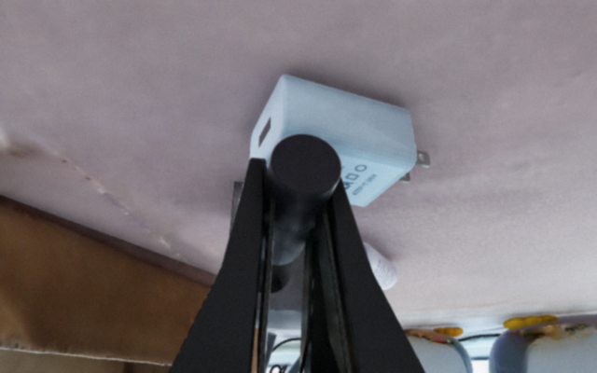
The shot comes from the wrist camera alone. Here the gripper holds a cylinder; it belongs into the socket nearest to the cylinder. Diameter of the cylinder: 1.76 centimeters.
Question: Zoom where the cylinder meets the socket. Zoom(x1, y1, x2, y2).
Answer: zoom(170, 160, 370, 360)
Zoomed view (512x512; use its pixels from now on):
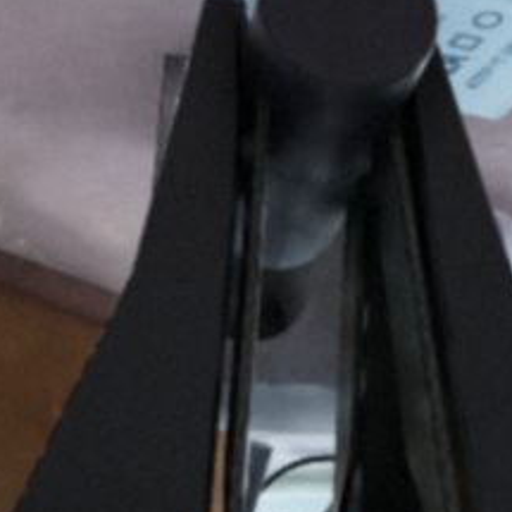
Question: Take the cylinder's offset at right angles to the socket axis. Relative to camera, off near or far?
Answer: Near
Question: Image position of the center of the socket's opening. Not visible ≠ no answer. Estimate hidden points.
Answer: (248, 276)
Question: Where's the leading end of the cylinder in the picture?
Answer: (273, 207)
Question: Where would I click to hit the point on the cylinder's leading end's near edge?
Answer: (253, 267)
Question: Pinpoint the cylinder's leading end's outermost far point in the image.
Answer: (293, 152)
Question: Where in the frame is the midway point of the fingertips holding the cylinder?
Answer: (315, 40)
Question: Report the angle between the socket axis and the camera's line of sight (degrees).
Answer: 19
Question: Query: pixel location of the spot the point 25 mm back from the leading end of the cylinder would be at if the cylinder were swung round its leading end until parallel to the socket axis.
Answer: (302, 127)
